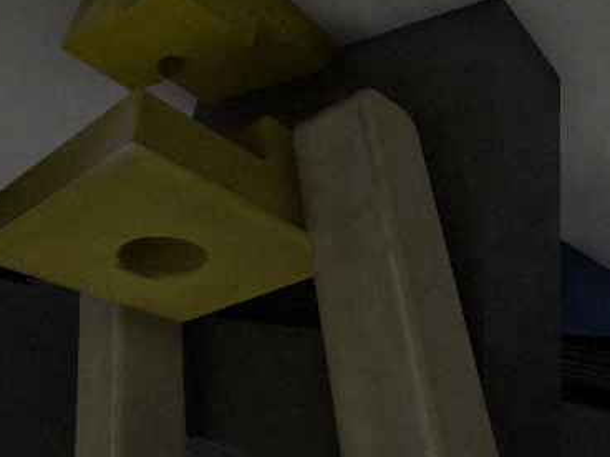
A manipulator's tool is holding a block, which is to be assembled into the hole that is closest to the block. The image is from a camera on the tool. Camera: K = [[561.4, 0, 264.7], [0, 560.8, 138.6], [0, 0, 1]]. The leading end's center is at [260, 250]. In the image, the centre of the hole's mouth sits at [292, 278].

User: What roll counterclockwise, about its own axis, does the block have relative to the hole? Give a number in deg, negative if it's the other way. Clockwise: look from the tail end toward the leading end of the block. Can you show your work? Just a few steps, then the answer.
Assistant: Across its leading end, its midline runs from [260, 209] to [260, 296]
Matched to the hole, that would run from [270, 207] to [250, 297]
So it's rolled about 17° counterclockwise
=> 17

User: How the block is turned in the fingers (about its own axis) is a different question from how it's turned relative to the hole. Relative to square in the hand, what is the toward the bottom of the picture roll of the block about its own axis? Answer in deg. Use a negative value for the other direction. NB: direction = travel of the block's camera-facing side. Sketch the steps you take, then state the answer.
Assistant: Across its leading end, its midline runs from [260, 209] to [260, 296]
Square in the fingers, that would run from [261, 209] to [259, 296]
So it's rolled about 2° toward the top of the picture
=> -2
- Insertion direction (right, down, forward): [0.67, 0.44, 0.60]
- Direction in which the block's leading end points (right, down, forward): [0.68, 0.43, 0.59]
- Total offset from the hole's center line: 2.5 mm
